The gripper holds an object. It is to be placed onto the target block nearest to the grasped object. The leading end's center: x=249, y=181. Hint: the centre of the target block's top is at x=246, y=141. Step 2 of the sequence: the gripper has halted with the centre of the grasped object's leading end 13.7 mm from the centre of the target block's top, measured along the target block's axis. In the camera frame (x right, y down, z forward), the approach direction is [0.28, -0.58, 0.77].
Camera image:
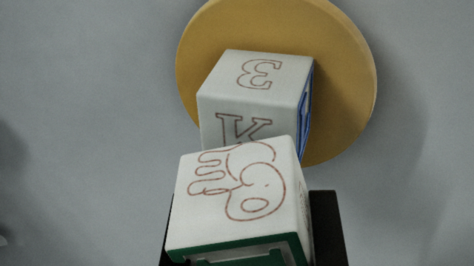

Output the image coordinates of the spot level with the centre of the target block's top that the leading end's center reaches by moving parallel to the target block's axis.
x=261, y=151
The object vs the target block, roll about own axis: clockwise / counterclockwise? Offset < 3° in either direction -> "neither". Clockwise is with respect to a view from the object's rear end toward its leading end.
counterclockwise
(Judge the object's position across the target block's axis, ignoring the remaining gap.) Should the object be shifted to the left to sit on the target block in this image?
Yes
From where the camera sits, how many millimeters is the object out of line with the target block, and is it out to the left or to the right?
5.3 mm, to the right
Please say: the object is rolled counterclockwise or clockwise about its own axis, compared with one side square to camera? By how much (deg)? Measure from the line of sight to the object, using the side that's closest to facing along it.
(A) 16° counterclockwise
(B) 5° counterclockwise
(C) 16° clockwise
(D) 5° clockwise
A
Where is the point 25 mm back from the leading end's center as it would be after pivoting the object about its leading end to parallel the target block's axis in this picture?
x=221, y=249
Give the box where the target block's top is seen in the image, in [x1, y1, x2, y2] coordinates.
[194, 92, 298, 186]
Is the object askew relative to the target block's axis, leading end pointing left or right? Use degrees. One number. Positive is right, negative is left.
-15
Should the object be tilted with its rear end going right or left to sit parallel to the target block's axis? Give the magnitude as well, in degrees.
left, 15°
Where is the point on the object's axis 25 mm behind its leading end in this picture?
x=247, y=258
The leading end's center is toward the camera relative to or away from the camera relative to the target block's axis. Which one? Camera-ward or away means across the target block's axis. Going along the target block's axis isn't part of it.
away
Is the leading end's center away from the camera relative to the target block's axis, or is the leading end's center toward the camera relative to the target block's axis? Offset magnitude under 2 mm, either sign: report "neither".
neither
